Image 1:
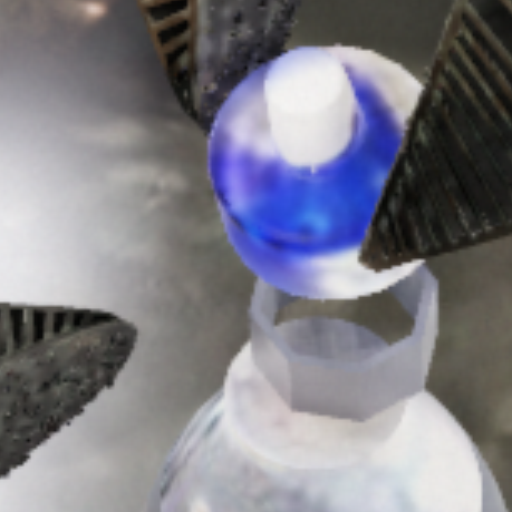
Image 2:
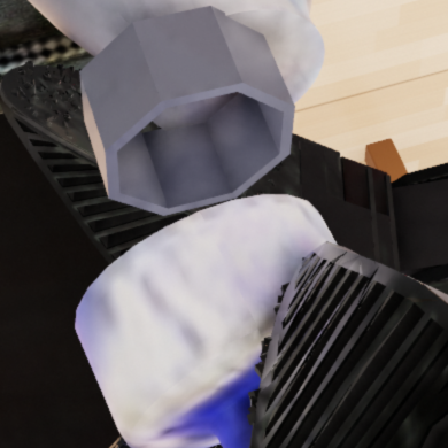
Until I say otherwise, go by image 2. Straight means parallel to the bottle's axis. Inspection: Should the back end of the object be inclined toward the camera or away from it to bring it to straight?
The back end should be inclined 6.5° toward the camera.

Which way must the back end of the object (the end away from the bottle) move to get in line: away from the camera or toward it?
Toward it

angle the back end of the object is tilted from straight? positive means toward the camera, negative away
-6.5°

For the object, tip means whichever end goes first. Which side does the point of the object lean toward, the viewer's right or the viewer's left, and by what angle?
The viewer's left, 6.1°

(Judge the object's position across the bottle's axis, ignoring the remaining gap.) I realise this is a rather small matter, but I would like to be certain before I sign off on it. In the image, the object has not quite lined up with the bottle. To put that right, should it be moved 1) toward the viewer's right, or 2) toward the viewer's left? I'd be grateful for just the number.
1
